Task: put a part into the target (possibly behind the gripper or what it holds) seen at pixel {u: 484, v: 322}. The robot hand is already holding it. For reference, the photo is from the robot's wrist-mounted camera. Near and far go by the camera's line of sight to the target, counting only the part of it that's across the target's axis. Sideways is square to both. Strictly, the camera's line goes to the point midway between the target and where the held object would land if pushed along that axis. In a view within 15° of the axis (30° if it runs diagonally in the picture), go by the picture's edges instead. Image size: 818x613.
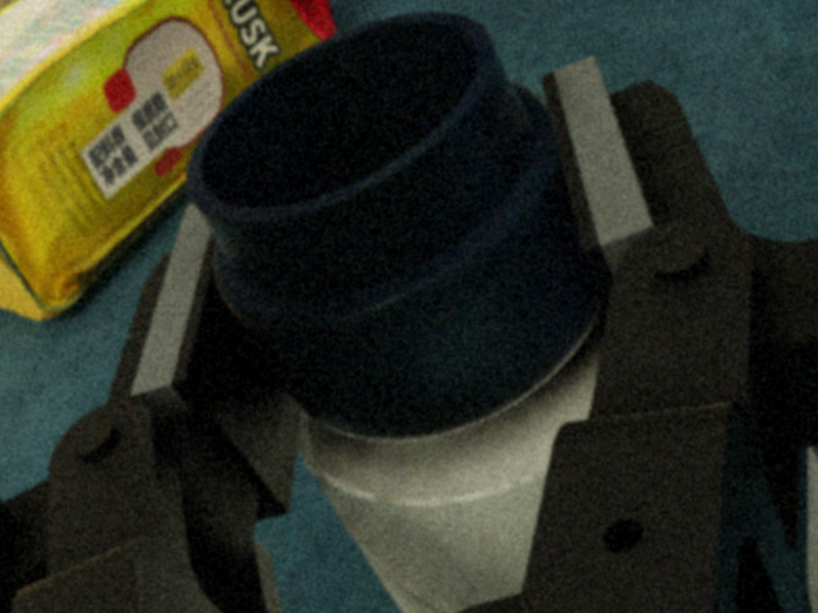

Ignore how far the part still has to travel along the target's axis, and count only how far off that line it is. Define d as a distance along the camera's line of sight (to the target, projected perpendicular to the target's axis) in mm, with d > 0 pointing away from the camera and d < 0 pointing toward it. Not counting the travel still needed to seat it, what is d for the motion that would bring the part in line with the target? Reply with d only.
-2.6
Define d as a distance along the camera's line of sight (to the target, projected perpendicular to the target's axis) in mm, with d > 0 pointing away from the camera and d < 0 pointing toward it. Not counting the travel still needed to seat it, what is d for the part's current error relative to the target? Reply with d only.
2.6
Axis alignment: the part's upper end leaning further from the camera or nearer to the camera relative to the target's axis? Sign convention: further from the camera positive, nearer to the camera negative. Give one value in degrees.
-1
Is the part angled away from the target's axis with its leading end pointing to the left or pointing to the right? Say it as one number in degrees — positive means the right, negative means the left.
-1
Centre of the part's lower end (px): [448, 312]
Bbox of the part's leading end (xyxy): [294, 199, 613, 449]
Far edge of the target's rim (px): [423, 222]
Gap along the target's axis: 1.9 mm
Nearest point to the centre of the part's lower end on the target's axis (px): [477, 311]
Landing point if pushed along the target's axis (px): [454, 323]
